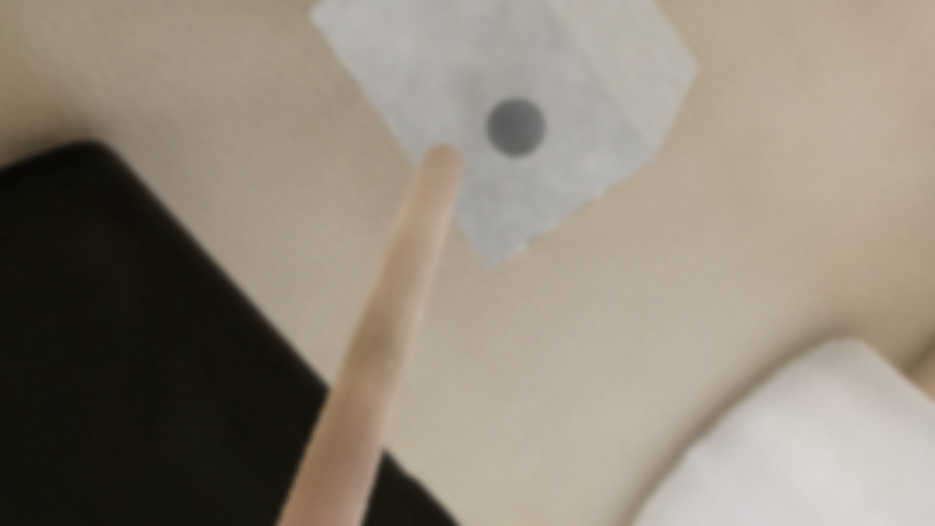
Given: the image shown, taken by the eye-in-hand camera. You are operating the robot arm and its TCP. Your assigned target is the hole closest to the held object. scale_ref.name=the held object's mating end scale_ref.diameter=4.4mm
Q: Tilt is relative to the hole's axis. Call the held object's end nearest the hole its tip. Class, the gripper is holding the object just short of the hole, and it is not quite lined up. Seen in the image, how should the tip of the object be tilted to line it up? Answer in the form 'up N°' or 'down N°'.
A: down 5°
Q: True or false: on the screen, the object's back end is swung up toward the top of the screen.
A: False
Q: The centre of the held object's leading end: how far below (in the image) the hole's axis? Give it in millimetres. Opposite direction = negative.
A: 1.7
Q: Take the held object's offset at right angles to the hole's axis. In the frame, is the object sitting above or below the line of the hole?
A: Below
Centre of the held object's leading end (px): (443, 162)
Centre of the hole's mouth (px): (515, 127)
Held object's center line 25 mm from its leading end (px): (412, 253)
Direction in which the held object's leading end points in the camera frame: [0.18, -0.45, 0.88]
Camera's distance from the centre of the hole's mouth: 29.0 cm
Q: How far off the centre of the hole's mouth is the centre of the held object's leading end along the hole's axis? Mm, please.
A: Hard to tell when looking along the axis: probably 0 to 13 mm. A side view would help.
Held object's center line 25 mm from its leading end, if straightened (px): (393, 227)
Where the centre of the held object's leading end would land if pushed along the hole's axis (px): (458, 143)
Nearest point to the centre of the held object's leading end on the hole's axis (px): (502, 146)
